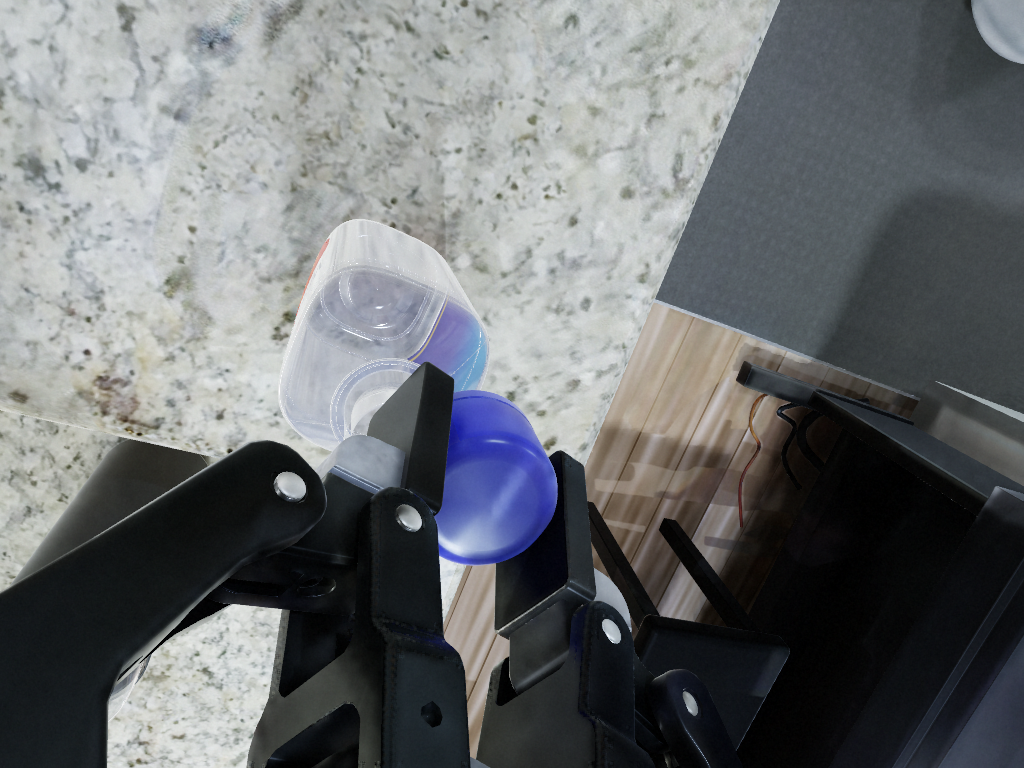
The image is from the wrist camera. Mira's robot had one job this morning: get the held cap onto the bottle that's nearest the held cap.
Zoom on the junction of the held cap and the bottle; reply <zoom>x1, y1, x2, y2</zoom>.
<zoom>300, 200, 690, 590</zoom>
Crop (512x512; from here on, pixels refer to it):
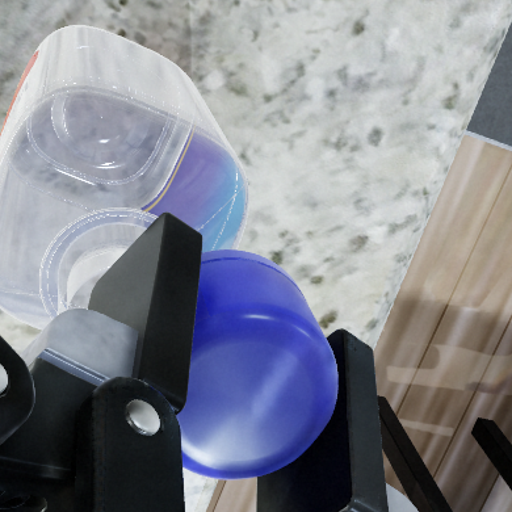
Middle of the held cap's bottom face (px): (221, 332)
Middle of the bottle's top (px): (123, 319)
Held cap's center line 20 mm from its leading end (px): (241, 391)
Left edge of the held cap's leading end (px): (132, 352)
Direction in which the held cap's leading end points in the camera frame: [-0.21, -0.35, 0.91]
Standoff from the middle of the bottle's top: 24.8 mm
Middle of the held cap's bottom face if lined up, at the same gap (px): (130, 382)
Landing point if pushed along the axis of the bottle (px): (202, 275)
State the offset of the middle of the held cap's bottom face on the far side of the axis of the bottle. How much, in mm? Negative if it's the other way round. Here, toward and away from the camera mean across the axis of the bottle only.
-5.6
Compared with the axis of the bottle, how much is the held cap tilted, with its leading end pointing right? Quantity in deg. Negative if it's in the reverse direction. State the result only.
-1
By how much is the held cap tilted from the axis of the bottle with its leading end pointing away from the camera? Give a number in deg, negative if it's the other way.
0
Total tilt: 1°
